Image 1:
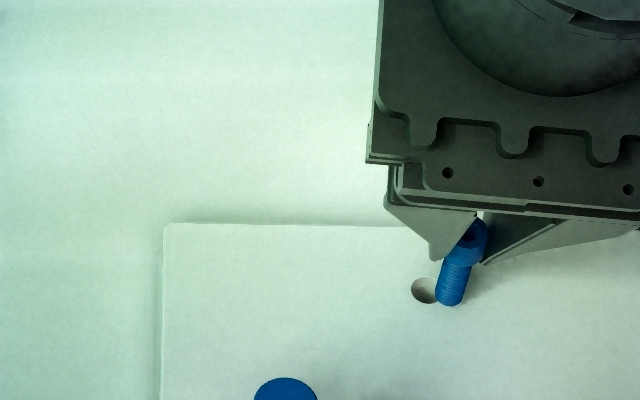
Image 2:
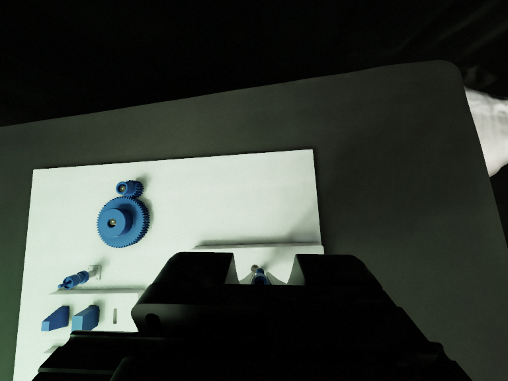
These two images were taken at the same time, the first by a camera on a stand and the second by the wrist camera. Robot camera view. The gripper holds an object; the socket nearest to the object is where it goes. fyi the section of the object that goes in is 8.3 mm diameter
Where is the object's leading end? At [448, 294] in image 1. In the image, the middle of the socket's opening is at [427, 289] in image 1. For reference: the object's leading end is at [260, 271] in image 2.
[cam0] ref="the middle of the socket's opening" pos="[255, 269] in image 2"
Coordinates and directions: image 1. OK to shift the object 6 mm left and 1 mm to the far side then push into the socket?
Not yet. Tilt the object's tail end 4° to the near side, pivoting on its leading end. Then make that move, and guide it straight in.
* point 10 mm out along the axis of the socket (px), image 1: [432, 269]
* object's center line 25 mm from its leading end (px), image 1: [463, 237]
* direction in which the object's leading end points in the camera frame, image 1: [-0.11, 0.66, 0.74]
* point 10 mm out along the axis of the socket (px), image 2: [254, 273]
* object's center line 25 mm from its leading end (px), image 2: [260, 281]
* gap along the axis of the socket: 1 mm
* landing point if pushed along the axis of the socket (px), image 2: [260, 271]
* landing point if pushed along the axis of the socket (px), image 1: [447, 297]
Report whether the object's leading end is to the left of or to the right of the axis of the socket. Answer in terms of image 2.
right
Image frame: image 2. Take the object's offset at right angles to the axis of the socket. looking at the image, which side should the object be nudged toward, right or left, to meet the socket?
left
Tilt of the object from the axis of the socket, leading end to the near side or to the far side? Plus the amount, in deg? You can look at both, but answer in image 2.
far side, 4°
